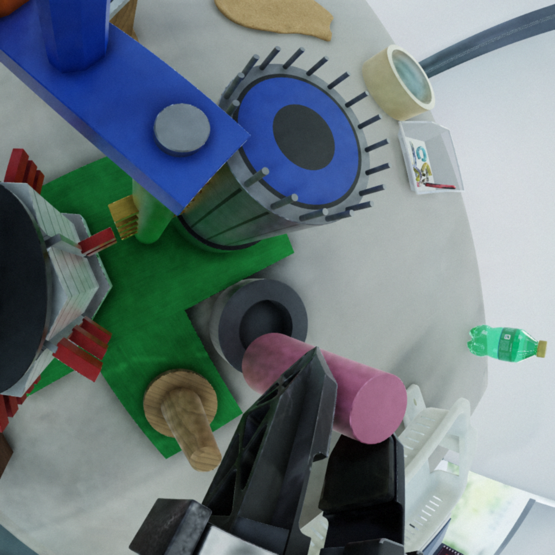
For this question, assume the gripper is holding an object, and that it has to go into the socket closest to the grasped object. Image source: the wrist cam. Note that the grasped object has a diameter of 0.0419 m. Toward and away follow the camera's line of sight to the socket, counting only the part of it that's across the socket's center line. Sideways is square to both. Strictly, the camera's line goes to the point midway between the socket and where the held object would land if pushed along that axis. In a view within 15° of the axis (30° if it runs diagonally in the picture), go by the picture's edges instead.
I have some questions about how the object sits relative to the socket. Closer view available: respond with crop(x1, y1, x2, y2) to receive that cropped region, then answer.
crop(200, 225, 530, 555)
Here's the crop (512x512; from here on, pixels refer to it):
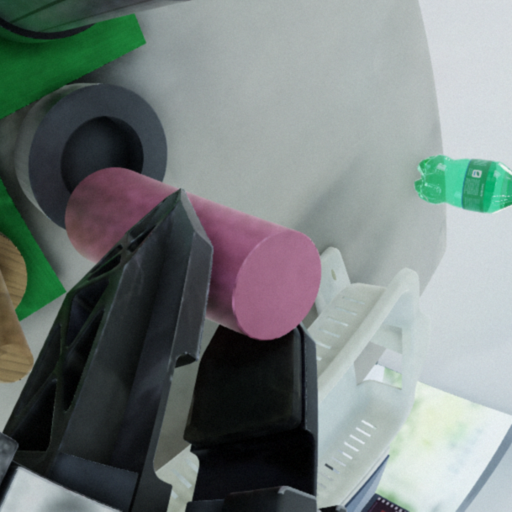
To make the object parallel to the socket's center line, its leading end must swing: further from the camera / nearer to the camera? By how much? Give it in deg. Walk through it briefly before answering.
If it were straight, the object would be seen about 33° from end-on
It's seen about 21° from end-on
Its back end leans 33 - 21 = 12° nearer to the camera, so its leading end points further from the camera
Answer: nearer, 12°
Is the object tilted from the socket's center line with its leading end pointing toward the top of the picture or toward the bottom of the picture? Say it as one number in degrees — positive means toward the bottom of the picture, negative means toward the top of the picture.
3
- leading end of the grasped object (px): (114, 217)
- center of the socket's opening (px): (103, 162)
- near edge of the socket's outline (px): (66, 141)
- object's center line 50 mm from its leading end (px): (167, 241)
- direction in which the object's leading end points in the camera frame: [-0.34, 0.14, 0.93]
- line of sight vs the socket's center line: 29°
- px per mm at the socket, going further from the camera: 1.8
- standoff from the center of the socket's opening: 32.5 mm
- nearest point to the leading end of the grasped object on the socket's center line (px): (138, 175)
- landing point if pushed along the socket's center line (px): (82, 198)
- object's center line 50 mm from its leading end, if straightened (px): (187, 259)
